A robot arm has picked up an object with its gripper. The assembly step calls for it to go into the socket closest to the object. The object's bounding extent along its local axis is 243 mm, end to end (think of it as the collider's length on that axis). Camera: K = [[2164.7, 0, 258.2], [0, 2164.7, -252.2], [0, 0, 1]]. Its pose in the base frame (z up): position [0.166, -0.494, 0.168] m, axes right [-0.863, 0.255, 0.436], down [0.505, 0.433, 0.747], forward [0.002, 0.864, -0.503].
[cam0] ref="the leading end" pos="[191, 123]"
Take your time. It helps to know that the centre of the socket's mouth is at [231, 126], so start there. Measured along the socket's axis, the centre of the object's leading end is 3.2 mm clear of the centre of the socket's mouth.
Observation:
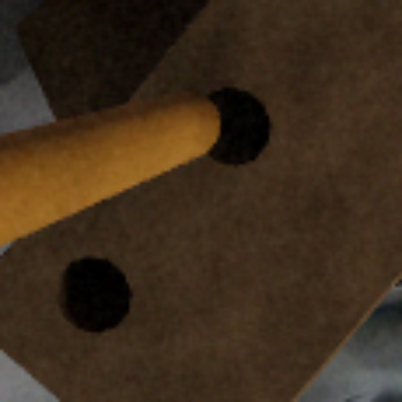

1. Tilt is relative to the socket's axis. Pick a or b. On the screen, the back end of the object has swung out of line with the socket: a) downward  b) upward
b
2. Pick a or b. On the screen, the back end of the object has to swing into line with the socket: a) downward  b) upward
a
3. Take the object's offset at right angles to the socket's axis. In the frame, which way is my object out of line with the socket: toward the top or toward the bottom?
top
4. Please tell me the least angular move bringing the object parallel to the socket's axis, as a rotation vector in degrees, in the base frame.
[-8, 1, 6]
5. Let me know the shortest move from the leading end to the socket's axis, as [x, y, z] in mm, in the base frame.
[-2.4, 0.9, 2.5]
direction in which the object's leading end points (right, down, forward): [0.16, 0.11, 0.98]
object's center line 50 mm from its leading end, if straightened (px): [57, 278]
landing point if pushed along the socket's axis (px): [197, 115]
